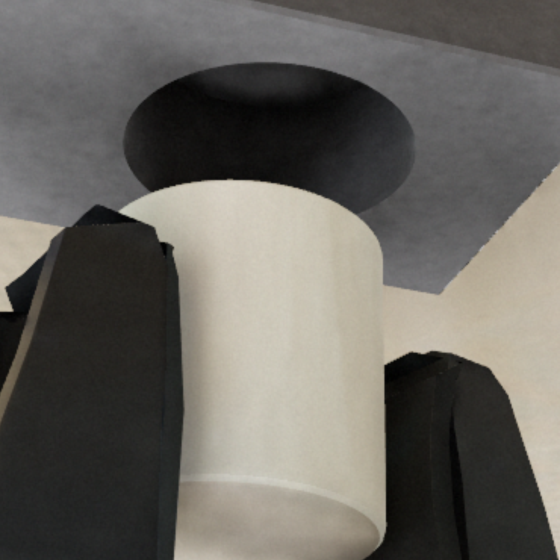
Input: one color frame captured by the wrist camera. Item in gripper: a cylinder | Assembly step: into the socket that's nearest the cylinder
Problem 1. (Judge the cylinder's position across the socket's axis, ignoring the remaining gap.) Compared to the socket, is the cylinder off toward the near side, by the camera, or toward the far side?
Toward the near side, 1.6 mm.

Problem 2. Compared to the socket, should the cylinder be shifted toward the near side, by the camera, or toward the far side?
Toward the far side, 1.6 mm.

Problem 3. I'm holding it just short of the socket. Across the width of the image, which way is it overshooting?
To the left.

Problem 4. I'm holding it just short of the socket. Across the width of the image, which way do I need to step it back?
To the right.
